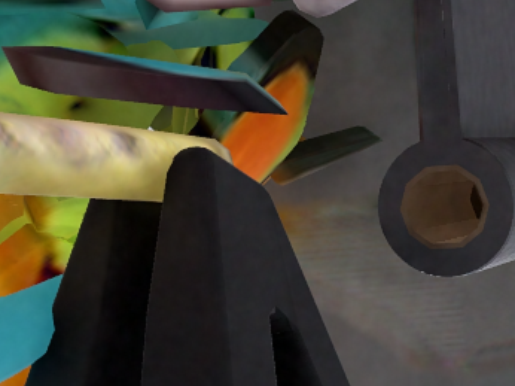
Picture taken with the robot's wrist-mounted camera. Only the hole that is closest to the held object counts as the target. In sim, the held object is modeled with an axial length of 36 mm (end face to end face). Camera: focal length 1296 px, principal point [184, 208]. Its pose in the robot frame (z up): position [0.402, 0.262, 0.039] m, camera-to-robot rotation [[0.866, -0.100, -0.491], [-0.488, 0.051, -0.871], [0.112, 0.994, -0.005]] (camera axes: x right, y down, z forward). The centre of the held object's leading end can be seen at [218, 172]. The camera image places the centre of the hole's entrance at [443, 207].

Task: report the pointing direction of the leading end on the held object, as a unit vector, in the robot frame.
[0.13, -0.99, 0.09]
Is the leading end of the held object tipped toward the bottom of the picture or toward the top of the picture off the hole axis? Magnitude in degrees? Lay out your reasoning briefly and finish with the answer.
Leading end at [218, 172]
20 mm back along its center line: [79, 160]
If it were straight, that would be at [105, 179]
The difference has a component of 21.6 px toward the top of the picture
At about 12.06 px/mm, that's 21.6 / 12.06 = 1.8 mm
Its rear end leans asin(1.8 / 20) = 5° that way, so its leading end points toward the bottom of the picture
Final answer: Down, 5°
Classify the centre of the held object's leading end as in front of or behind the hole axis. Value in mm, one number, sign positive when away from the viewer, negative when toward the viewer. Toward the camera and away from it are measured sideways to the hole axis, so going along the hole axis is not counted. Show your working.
Leading end at [218, 172], hole at [443, 207]
Gap along the axis ≈ 12.7 mm
Pushed straight in, it lands at [274, 169]
Its miss has a component of 164.3 px away from the viewer
Scale that way ≈ 9.26 px/mm
Offset = 164.3 / 9.26 = 17.7 mm
Final answer: 17.7
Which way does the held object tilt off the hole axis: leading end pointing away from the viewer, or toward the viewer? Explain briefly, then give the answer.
Leading end at [218, 172]
20 mm back along its center line: [79, 160]
If it were straight, that would be at [105, 179]
The difference has a component of 25.8 px away from the viewer
At about 10.09 px/mm, that's 25.8 / 10.09 = 2.6 mm
Its rear end leans asin(2.6 / 20) = 7° that way, so its leading end points toward the viewer
Final answer: Toward
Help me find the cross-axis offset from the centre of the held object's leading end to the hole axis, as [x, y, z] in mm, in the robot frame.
[17.7, 0.0, 5.7]
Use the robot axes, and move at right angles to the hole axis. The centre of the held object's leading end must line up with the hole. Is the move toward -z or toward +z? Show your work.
Move toward the bottom of the picture ≈ 5.5 mm, along [-0.02, 0.00, 1.00]
Move away from the viewer ≈ -17.7 mm, along [-1.00, 0.00, -0.02]
z: 5.5 × 1.0 + -17.7 × -0.02 = 5.9 mm
Final answer: +z
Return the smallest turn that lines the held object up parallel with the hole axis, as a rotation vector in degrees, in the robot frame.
[5, 0, -7]
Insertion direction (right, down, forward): [0.49, -0.05, 0.87]
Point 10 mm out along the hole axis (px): [409, 212]
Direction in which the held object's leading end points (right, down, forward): [0.60, 0.03, 0.80]
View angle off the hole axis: 18°
